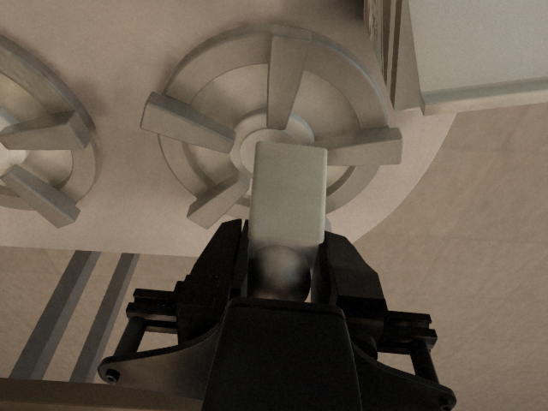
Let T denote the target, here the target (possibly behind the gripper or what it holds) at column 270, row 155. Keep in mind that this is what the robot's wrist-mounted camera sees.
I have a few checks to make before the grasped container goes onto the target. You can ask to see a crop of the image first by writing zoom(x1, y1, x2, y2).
zoom(130, 80, 390, 340)
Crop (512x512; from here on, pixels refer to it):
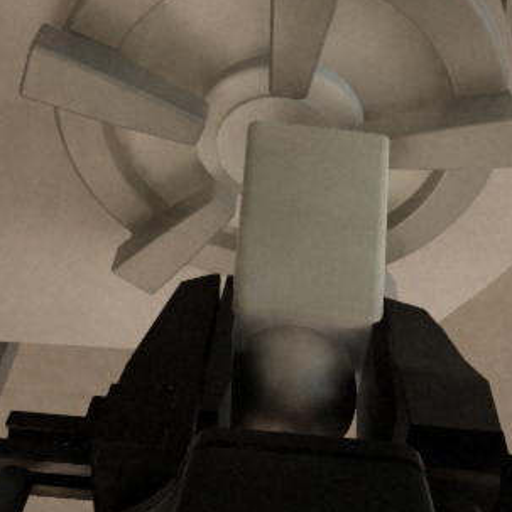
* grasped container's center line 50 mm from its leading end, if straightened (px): [306, 334]
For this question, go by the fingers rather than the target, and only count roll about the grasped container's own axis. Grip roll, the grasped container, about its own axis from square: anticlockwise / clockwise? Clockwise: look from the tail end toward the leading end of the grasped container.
clockwise
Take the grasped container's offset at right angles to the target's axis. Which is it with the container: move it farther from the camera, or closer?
Move it farther from the camera, 7 mm.
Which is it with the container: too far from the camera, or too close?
Too close to the camera, 7 mm.
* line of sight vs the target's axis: 38 deg
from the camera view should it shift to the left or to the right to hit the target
to the left
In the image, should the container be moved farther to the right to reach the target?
No
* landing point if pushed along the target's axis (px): [313, 130]
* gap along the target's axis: 21 mm
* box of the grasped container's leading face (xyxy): [242, 118, 391, 234]
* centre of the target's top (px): [277, 149]
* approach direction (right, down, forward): [0.05, -0.72, 0.69]
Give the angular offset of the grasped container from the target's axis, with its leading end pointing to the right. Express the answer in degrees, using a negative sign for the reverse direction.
1
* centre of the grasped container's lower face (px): [311, 180]
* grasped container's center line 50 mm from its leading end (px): [301, 334]
